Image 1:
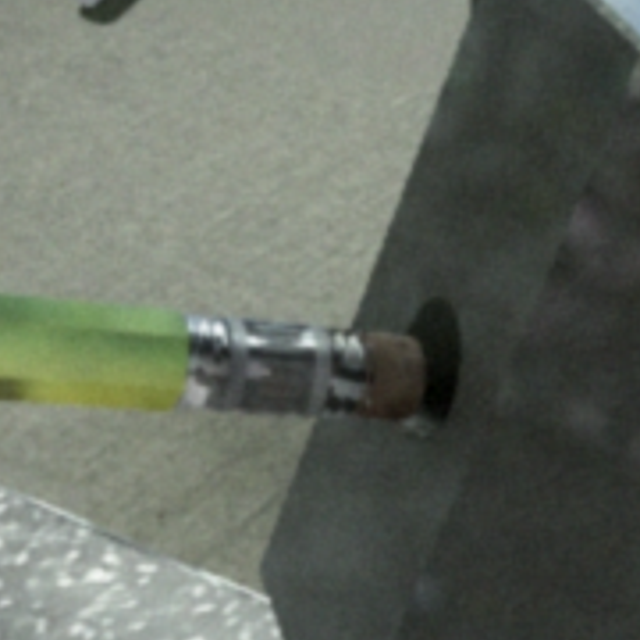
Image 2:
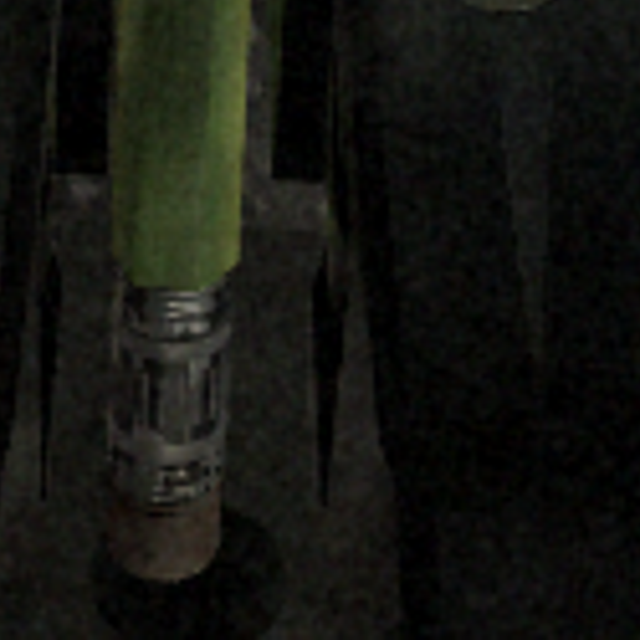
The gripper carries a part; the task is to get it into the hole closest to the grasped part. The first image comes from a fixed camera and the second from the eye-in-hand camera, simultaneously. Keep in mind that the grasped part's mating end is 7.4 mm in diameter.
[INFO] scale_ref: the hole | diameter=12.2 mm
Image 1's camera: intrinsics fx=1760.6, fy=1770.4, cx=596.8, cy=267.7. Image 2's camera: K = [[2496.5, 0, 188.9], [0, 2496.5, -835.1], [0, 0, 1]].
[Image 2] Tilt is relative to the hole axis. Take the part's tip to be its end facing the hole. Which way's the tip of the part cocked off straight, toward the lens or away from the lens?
Toward
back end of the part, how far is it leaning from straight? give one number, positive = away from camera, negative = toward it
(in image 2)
+5°
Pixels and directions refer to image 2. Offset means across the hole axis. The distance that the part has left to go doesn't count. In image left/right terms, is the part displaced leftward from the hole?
Yes
